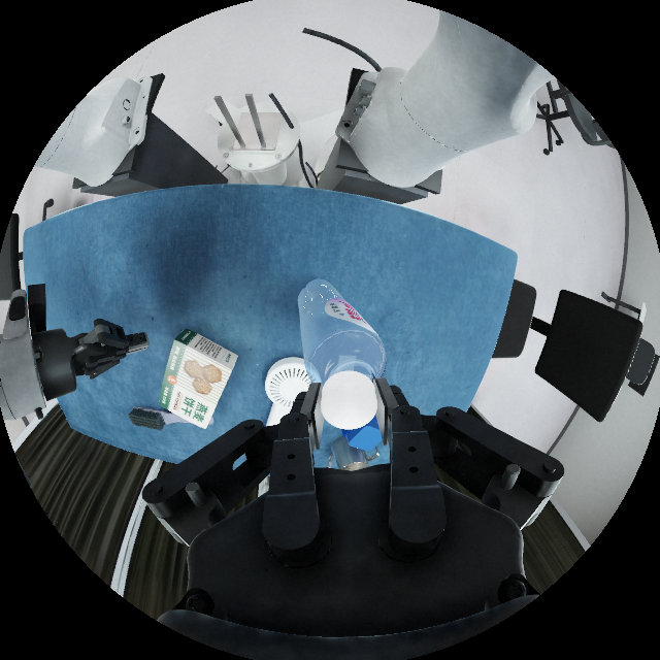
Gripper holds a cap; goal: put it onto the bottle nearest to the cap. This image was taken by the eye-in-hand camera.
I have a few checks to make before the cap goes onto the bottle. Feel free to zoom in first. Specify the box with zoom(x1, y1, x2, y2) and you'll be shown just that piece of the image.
zoom(290, 340, 420, 470)
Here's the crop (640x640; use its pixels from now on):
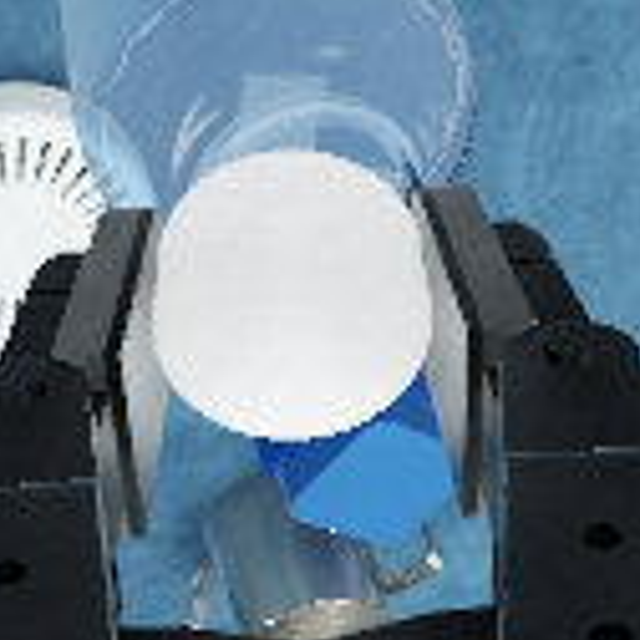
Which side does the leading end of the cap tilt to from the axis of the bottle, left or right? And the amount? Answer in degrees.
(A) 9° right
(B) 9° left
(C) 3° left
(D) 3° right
A
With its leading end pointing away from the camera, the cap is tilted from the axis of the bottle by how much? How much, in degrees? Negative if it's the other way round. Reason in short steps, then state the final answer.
Leading end at (290, 267)
10 mm back along its center line: (291, 313)
If it were straight, that would be at (309, 319)
The difference has a component of 10.5 px toward the camera
At about 6.47 px/mm, that's 10.5 / 6.47 = 1.6 mm
Its tail end leans asin(1.6 / 10) = 9° that way, so its leading end points away from the camera
Answer: 9
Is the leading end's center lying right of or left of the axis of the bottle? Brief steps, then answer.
Leading end at (290, 267), bottle at (309, 208)
Gap along the axis ≈ 12.6 mm
Pushed straight on, it lands at (269, 210)
Its miss has a component of 38.5 px left
Scale that way ≈ 7.68 px/mm
Offset = 38.5 / 7.68 = 5.0 mm
Answer: left
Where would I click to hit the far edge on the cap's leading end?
(327, 367)
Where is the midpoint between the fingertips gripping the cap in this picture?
(291, 294)
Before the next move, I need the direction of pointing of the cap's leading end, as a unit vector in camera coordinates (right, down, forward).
[0.05, -0.27, 0.96]
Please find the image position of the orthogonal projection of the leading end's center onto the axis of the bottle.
(333, 264)
